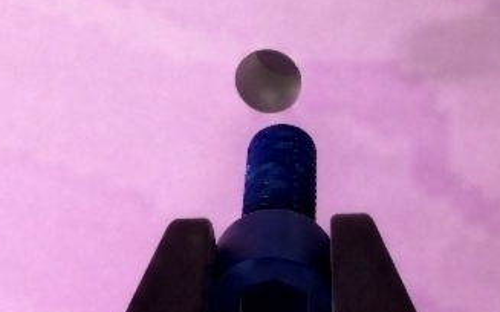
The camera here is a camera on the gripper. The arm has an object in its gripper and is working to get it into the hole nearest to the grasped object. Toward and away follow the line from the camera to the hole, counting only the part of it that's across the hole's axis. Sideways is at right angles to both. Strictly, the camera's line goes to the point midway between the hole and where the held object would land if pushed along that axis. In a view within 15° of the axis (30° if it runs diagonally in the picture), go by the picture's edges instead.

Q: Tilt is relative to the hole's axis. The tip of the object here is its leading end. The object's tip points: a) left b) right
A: a
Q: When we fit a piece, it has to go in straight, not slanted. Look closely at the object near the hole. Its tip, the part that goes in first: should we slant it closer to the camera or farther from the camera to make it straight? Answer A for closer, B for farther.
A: B
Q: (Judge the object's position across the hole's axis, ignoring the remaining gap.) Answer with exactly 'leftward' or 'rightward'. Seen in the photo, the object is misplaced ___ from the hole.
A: rightward
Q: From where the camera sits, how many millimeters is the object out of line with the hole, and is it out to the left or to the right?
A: 4.9 mm, to the right
